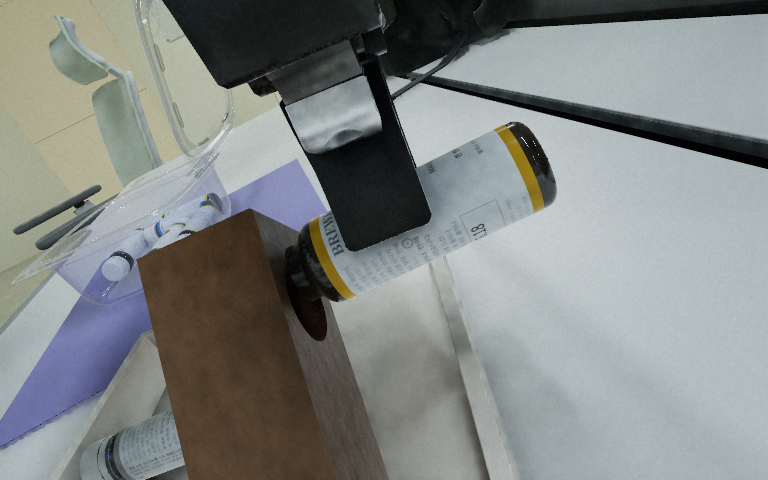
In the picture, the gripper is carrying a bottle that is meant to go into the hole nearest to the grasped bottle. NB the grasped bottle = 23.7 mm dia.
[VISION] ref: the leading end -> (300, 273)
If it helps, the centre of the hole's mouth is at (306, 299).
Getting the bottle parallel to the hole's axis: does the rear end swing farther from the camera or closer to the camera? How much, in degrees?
1° closer

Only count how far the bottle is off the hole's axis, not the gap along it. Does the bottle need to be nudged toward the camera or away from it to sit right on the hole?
Away from it

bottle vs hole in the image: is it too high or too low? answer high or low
high

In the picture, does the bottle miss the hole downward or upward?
It misses upward in the picture.

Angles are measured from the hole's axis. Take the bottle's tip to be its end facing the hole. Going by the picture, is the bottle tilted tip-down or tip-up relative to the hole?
tip-down

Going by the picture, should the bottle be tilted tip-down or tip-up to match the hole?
tip-up

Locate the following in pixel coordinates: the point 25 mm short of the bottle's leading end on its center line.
(383, 234)

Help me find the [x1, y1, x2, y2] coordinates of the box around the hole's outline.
[284, 259, 327, 341]

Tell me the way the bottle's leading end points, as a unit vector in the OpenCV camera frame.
[-0.89, 0.43, 0.14]

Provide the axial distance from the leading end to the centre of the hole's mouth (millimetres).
2

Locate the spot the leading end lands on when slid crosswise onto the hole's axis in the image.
(314, 296)

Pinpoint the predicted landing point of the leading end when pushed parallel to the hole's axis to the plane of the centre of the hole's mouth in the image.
(293, 277)

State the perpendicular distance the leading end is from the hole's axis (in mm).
8
